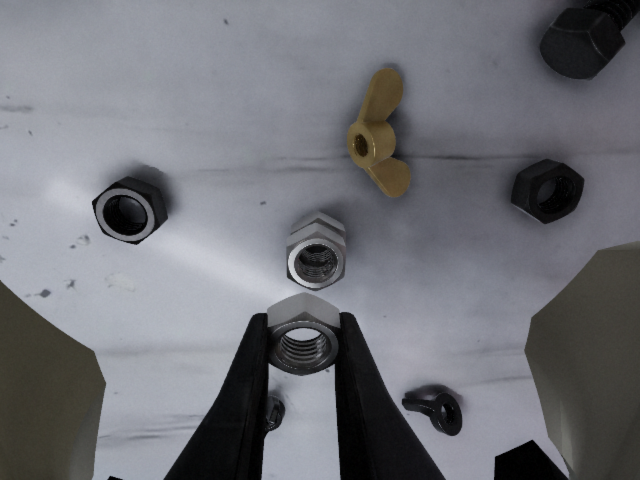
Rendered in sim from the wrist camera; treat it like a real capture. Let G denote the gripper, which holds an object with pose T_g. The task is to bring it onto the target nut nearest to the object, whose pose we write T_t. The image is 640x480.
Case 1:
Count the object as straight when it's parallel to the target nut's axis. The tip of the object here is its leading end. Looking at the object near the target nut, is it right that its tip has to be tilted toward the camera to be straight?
No

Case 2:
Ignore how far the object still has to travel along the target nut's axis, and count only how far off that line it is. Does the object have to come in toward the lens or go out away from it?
in

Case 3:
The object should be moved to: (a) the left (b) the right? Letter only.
b

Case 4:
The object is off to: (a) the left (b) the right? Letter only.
a
